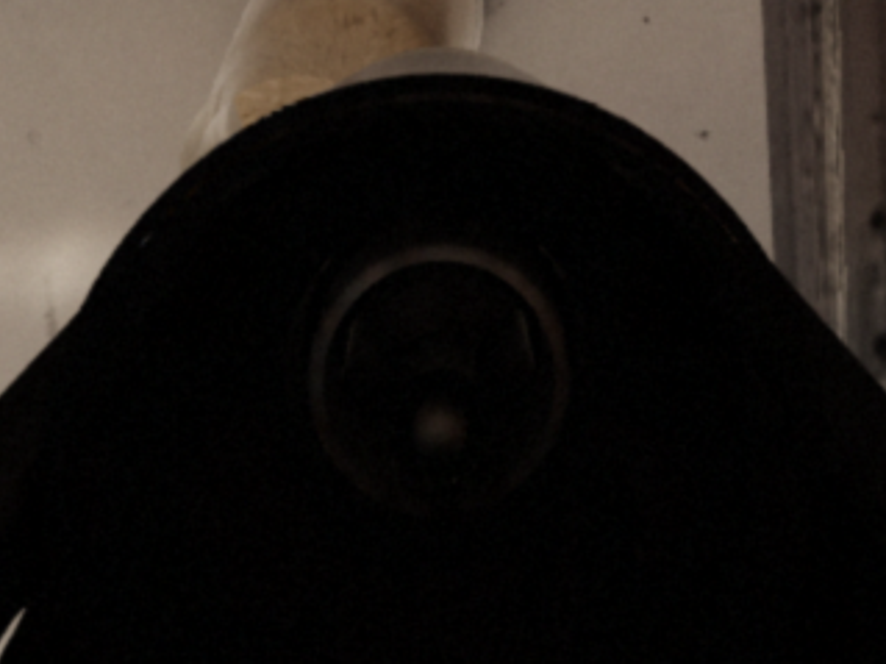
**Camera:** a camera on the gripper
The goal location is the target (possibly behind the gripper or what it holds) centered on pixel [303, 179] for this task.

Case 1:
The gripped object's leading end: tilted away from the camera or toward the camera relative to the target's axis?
Away

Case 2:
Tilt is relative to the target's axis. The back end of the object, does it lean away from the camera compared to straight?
No

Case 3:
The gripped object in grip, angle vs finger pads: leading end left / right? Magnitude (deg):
1° left

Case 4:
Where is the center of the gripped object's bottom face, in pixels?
(439, 200)

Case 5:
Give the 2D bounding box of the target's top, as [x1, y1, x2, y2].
[179, 60, 427, 293]

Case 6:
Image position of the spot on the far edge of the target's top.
(280, 291)

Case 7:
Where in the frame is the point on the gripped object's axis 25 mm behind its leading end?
(439, 286)

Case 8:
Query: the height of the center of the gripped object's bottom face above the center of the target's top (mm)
5.2

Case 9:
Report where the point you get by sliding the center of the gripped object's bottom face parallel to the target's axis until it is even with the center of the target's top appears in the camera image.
(440, 181)

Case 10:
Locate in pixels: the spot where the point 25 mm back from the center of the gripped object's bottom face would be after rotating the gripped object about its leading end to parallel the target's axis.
(431, 325)

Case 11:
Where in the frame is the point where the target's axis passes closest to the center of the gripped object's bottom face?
(296, 198)

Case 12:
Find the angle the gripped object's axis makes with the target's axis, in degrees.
11
